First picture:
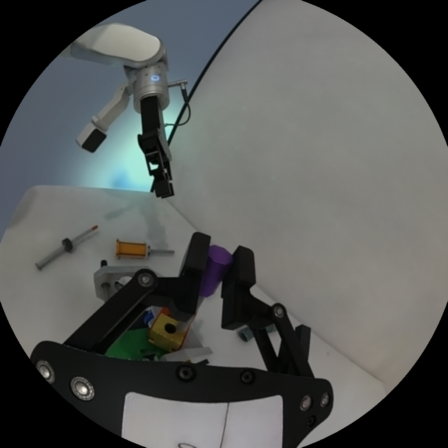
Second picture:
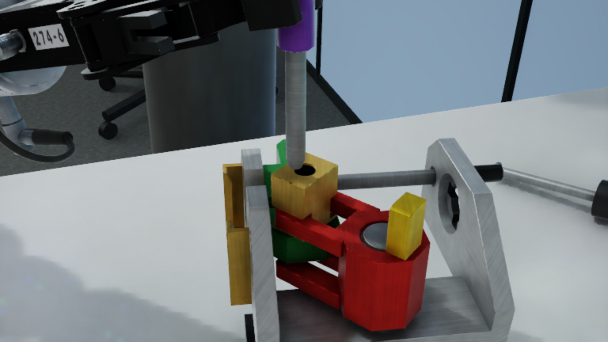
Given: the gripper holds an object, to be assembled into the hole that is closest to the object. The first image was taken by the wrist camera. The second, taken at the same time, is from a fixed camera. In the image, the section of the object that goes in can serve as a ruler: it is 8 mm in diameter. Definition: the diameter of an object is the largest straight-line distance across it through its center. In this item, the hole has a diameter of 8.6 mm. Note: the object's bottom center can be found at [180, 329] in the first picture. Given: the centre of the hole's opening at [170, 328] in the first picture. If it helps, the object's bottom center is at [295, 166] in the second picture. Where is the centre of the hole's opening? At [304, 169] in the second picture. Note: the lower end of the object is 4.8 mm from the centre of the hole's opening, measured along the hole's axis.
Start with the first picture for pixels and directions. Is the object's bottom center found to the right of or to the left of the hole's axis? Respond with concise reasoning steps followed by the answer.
Bottom at [180, 329], hole at [170, 328]
Gap along the axis ≈ 4.8 mm
Pushed straight in, it lands at [178, 331]
Its miss has a component of 9.0 px to the right
Scale that way ≈ 1.33 px/mm
Offset = 9.0 / 1.33 = 6.8 mm
Answer: right
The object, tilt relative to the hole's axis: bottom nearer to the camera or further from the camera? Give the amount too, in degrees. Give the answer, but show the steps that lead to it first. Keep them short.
Bottom at [180, 329]
50 mm back along its center line: [200, 290]
If it were straight, that would be at [202, 288]
The difference has a component of 1.5 px nearer to the camera
At about 1.27 px/mm, that's 1.5 / 1.27 = 1.2 mm
Its back end leans asin(1.2 / 50) = 1° that way, so its bottom points further from the camera
Answer: 1 deg further
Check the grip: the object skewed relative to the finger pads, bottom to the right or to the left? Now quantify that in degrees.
0 deg
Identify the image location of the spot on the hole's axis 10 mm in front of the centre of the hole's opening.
[173, 322]
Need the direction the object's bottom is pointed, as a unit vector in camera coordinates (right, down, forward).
[-0.40, 0.84, 0.36]
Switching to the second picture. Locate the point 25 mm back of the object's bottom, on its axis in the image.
[295, 112]
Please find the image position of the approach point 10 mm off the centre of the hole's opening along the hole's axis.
[305, 149]
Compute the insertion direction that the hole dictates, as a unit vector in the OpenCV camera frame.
[-0.02, 0.85, 0.53]
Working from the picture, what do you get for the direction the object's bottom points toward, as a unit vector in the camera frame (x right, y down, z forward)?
[-0.01, 0.86, 0.52]
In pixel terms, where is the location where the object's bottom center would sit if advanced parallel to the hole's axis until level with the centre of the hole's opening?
[295, 176]
